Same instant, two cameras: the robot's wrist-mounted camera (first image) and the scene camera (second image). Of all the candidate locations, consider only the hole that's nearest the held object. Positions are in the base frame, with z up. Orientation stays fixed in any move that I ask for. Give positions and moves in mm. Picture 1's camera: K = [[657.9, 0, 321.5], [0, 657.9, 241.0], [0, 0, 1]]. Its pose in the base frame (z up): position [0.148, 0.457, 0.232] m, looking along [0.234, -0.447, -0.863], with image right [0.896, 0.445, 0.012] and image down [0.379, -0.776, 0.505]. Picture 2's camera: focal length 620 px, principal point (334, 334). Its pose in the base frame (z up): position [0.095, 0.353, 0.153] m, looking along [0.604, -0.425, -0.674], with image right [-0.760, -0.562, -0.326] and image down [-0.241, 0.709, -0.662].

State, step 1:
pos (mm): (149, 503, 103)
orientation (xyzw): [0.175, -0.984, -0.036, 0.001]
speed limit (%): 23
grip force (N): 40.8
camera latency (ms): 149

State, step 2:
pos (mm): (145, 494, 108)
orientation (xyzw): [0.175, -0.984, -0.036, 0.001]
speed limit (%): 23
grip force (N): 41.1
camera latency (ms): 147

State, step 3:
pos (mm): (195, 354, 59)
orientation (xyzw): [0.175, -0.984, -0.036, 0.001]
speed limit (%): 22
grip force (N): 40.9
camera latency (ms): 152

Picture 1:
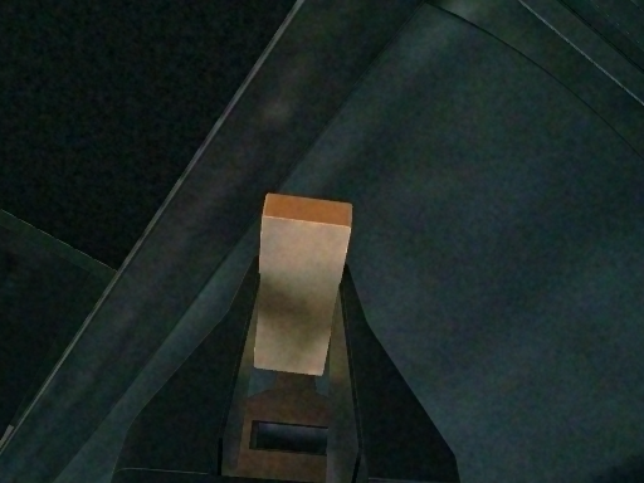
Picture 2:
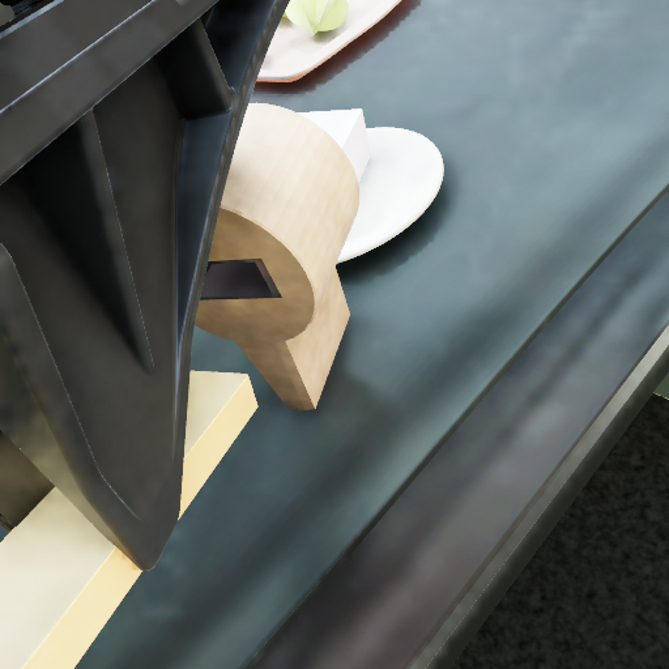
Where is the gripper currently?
(195, 354, 59)

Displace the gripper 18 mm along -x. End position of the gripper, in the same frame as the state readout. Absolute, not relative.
(177, 354, 59)

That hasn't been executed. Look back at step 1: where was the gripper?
(149, 503, 103)

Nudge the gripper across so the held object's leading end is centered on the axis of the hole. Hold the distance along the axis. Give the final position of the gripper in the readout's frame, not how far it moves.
(200, 356, 69)
